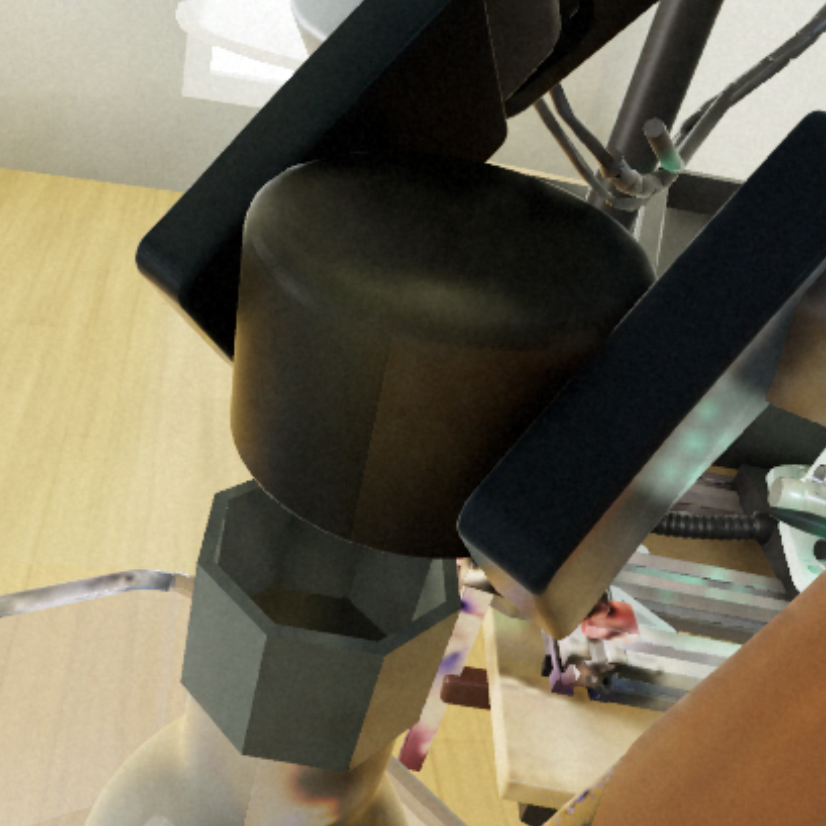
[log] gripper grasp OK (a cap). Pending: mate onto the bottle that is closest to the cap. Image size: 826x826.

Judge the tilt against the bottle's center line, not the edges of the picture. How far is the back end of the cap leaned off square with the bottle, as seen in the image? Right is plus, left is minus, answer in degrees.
-2°
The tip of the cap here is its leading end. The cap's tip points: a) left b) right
b
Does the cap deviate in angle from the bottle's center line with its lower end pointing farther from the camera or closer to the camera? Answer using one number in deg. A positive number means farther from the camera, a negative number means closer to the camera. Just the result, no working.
5
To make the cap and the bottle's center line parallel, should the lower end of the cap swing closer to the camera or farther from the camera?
closer
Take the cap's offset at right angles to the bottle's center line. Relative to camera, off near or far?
Far
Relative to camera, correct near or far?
Near
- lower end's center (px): (406, 433)
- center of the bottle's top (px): (331, 547)
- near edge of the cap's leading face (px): (376, 559)
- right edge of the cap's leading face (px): (582, 475)
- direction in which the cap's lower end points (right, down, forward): [-0.13, 0.77, 0.63]
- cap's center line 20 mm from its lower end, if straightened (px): (468, 218)
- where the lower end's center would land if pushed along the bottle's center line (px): (376, 536)
